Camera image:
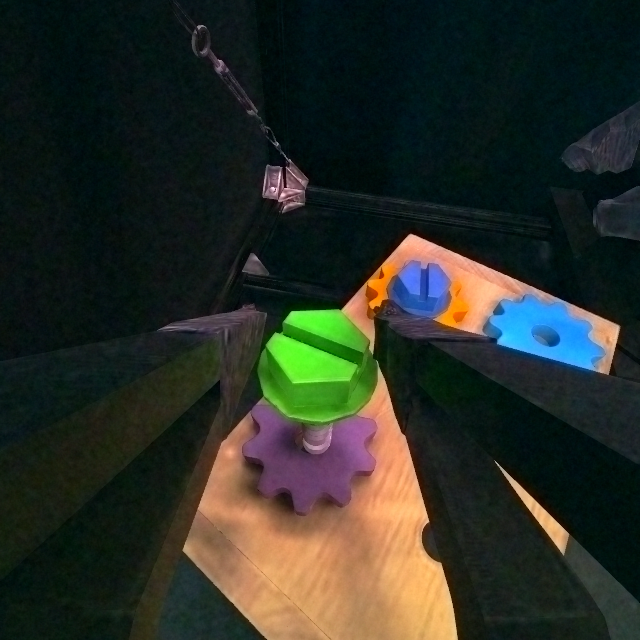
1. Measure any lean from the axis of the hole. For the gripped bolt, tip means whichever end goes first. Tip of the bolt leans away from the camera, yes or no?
No

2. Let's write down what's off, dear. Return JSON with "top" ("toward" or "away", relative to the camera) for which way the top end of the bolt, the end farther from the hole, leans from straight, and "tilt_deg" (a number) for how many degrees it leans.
{"top": "away", "tilt_deg": 5}

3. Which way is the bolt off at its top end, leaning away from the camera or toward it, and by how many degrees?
Away from the camera, 5°

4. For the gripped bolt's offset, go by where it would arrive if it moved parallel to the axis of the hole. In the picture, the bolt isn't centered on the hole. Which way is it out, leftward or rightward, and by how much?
Rightward, 2.2 mm

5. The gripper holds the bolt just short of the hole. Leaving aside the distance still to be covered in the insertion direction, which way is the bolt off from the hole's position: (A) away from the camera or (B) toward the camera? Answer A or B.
B

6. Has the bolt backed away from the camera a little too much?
No
